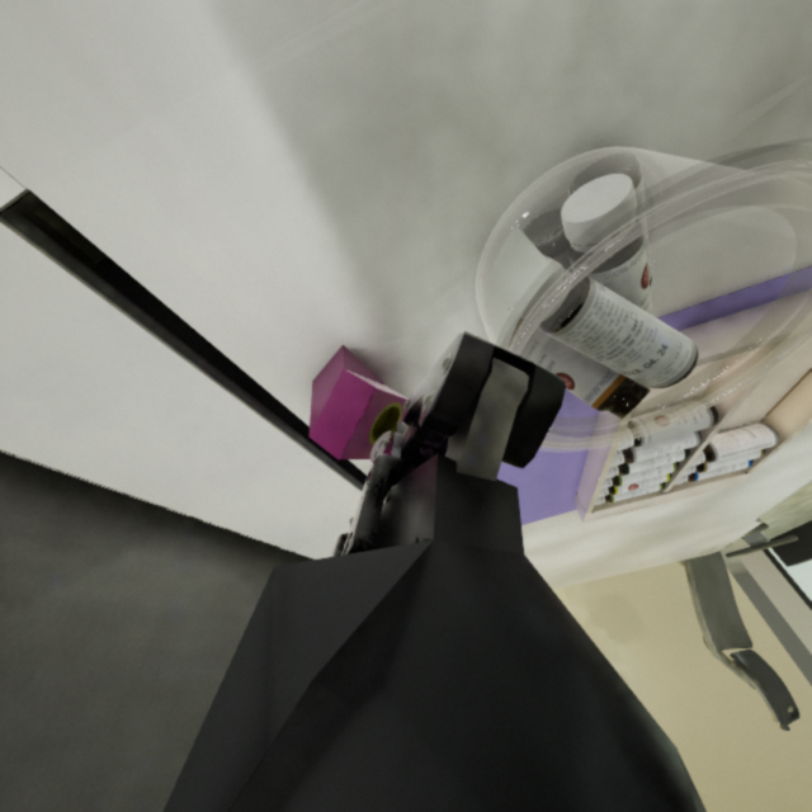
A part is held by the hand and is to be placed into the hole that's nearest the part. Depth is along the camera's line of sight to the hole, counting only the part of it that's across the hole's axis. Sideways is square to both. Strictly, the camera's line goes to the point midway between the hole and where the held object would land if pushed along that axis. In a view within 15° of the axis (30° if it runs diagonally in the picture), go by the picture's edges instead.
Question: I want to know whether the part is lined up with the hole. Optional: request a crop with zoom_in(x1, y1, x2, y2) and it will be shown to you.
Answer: zoom_in(310, 380, 450, 520)
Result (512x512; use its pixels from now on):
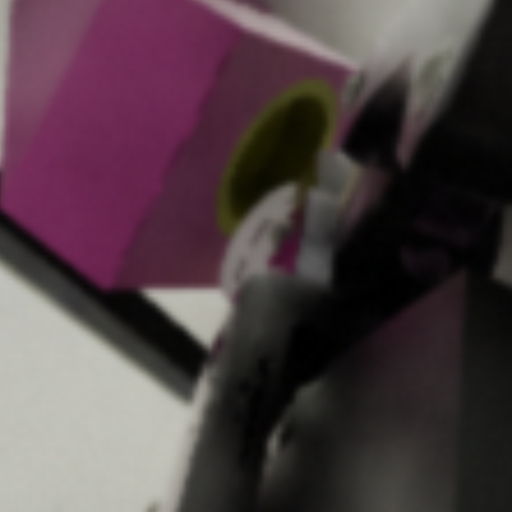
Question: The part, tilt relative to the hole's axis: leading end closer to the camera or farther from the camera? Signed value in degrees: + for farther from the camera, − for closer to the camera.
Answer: 1.4
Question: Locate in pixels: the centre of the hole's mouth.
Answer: (279, 160)
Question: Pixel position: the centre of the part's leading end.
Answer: (266, 243)
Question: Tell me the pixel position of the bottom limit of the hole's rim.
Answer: (238, 222)
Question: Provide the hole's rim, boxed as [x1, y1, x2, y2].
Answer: [229, 95, 327, 225]
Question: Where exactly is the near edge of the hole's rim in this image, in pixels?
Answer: (251, 138)
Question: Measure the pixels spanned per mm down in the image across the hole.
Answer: 6.4
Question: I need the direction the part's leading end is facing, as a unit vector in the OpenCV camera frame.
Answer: [-0.77, -0.44, 0.46]
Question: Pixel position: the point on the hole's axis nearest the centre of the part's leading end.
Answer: (313, 182)
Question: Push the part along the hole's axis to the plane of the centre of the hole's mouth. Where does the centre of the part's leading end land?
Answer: (233, 220)
